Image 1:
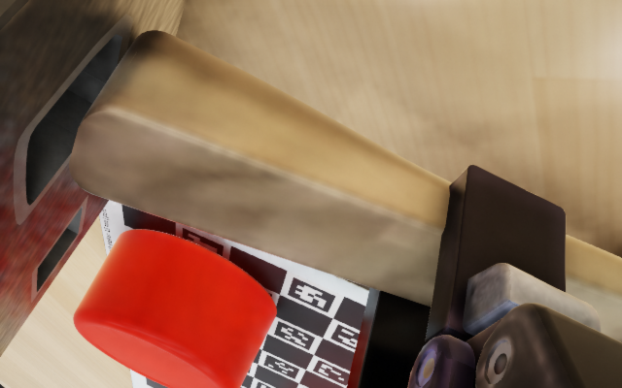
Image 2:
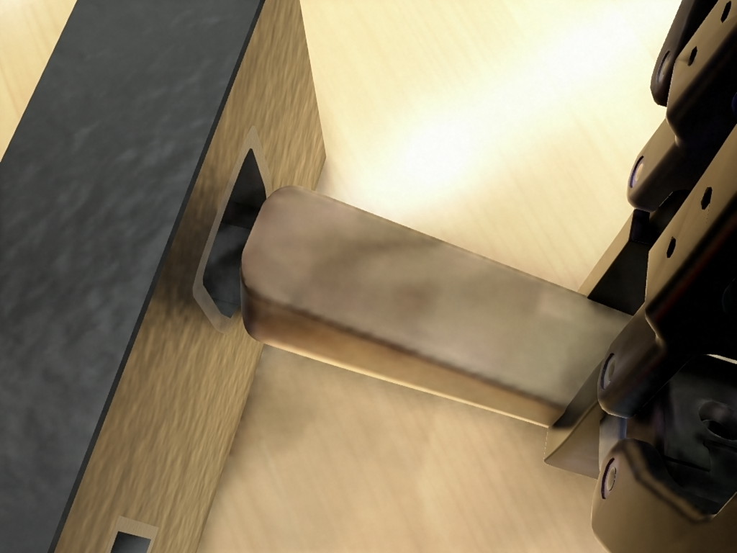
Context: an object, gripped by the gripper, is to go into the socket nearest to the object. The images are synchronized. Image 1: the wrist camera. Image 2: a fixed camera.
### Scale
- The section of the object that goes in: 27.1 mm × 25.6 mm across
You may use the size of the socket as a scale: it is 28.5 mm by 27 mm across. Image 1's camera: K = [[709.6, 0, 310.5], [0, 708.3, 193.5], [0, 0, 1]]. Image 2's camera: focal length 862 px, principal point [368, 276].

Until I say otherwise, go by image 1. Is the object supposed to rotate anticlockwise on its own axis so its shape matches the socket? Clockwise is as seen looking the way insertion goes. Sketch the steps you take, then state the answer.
Across its leading end, its midline runs from [66, 144] to [132, 53]
Matched to the socket, that would run from [65, 150] to [134, 45]
So it's rolled about 10° clockwise
Answer: Yes
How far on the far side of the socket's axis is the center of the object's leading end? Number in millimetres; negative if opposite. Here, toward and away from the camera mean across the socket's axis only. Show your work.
Image 1: leading end at [101, 95], socket at [74, 117]
Image 2: leading end at [250, 261], socket at [240, 240]
Let g be the gap along the axis, d the offset away from image 1's camera, and s the offset downward in image 1
s ≈ -5.8 mm
In image 1 it looks 2.0 mm out along the axis: 0.97 g + 0.23 d + 0.01 s = 2.0
In image 2 it looks 3.4 mm across the axis (down is positive): 0.99 d + 0.17 s = 3.4
Solving: g = 1.1 mm, d = 4.4 mm
Answer: +4.4
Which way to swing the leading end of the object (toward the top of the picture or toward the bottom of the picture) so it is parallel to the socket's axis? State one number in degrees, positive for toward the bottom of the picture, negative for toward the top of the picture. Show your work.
Leading end at [101, 95]
50 mm back along its center line: [344, 219]
If it were straight, that would be at [340, 232]
The difference has a component of 13.1 px toward the top of the picture
At about 5.3 px/mm, that's 13.1 / 5.3 = 2.5 mm
Its rear end leans asin(2.5 / 50) = 3° that way, so its leading end points toward the bottom of the picture
Answer: -3
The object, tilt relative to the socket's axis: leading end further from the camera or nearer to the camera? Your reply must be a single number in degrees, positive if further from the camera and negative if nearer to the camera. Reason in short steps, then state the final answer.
If it were straight, the object would be seen about 78° from end-on
It's seen about 80° from end-on
Its rear end leans 80 - 78 = 2° further from the camera, so its leading end points nearer to the camera
Answer: -2
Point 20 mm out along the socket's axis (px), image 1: [176, 175]
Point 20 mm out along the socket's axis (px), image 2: [341, 265]
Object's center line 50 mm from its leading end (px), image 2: [498, 332]
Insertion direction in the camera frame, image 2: [-0.96, -0.24, 0.13]
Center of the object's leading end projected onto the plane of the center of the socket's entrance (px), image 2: [244, 259]
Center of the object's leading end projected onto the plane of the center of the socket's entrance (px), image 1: [96, 92]
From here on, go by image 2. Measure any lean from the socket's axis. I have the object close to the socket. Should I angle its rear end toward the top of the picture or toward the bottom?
Top
